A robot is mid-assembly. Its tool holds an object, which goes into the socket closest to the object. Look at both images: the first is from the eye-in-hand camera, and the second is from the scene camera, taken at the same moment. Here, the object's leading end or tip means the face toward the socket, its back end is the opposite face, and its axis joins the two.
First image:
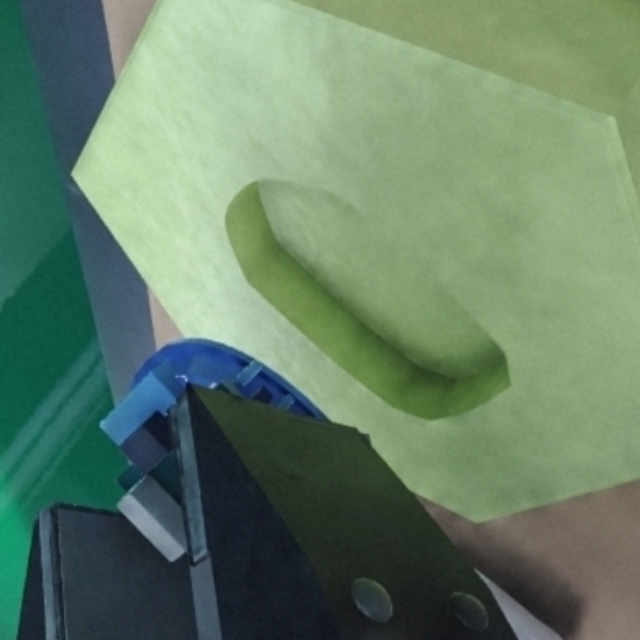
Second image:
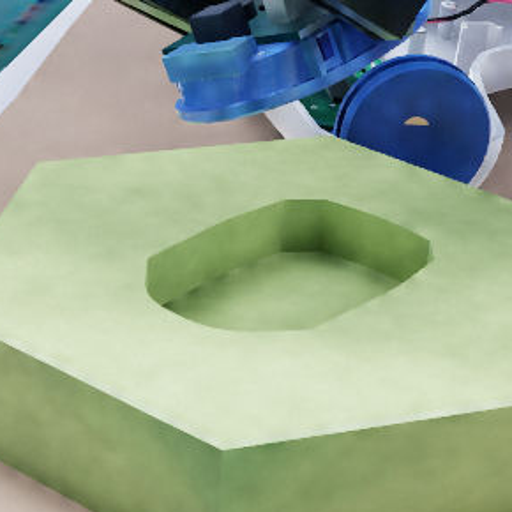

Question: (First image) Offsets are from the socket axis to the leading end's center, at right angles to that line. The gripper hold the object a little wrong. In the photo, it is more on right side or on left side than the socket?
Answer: Right side
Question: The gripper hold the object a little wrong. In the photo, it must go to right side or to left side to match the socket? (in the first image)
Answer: Left side
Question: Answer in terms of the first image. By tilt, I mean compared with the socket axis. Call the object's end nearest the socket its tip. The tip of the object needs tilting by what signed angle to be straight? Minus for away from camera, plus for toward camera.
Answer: +22.5°
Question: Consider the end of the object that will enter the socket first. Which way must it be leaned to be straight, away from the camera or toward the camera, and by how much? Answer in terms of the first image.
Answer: Toward the camera, 22.5°
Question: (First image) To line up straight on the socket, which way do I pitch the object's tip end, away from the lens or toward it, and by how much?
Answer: Toward the lens, 22.5°
